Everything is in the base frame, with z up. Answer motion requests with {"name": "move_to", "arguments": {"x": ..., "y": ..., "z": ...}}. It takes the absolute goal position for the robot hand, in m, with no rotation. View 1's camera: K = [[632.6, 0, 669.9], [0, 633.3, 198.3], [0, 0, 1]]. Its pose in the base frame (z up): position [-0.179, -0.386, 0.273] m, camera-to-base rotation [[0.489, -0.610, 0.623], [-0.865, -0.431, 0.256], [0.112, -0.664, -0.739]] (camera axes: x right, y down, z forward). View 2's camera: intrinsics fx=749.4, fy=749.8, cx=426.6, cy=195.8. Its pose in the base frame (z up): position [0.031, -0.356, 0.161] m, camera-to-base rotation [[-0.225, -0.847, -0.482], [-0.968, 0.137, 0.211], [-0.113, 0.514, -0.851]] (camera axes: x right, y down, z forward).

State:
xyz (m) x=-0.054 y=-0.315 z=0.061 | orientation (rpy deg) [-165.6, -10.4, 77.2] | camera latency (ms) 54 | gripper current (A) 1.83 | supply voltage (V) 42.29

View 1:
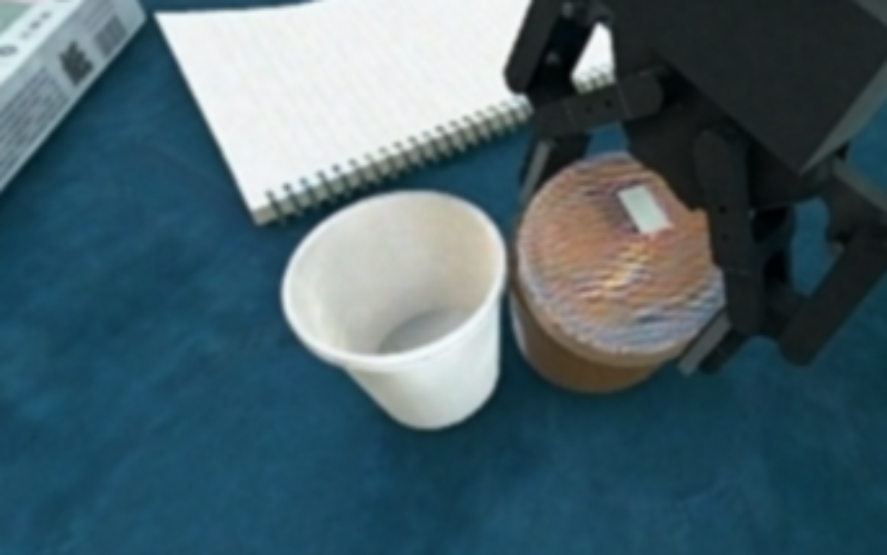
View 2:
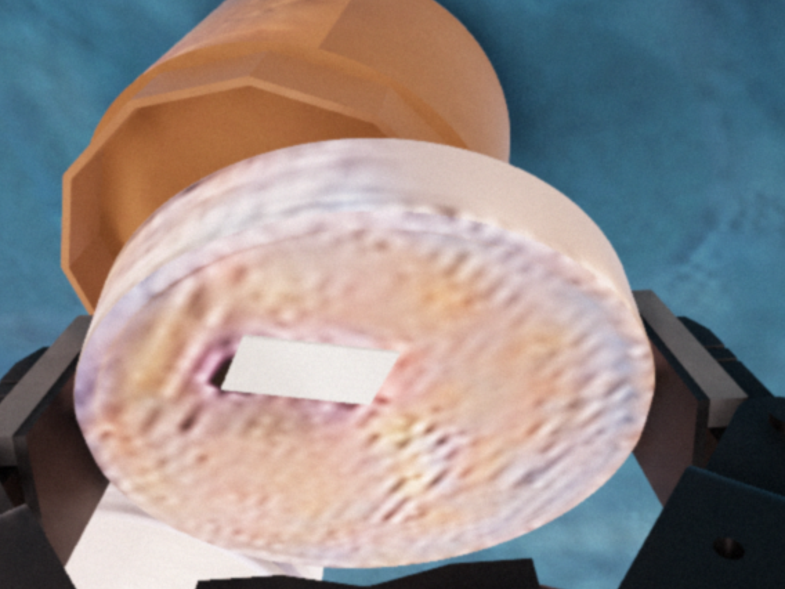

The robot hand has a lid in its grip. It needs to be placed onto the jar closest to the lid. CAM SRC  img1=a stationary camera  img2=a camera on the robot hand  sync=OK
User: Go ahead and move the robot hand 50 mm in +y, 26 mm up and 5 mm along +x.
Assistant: {"name": "move_to", "arguments": {"x": -0.049, "y": -0.265, "z": 0.087}}
